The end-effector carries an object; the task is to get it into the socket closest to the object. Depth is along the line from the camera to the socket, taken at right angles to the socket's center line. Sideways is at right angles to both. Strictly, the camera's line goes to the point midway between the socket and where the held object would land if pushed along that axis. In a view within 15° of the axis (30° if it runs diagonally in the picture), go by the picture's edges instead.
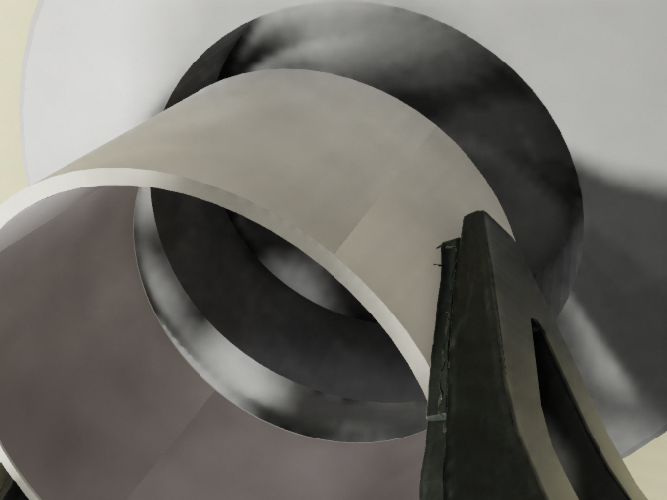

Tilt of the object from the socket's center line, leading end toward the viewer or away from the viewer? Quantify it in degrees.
0°

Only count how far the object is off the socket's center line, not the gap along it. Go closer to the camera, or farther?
Closer.

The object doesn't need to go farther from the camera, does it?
No, it doesn't.
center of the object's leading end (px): x=305, y=281
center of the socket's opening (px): x=348, y=228
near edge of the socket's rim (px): x=463, y=32
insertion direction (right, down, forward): [0.32, -0.51, 0.80]
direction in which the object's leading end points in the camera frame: [0.39, -0.46, 0.80]
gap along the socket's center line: 4 mm
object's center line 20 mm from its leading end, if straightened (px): x=270, y=341
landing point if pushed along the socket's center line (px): x=311, y=271
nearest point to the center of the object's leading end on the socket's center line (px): x=343, y=238
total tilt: 5°
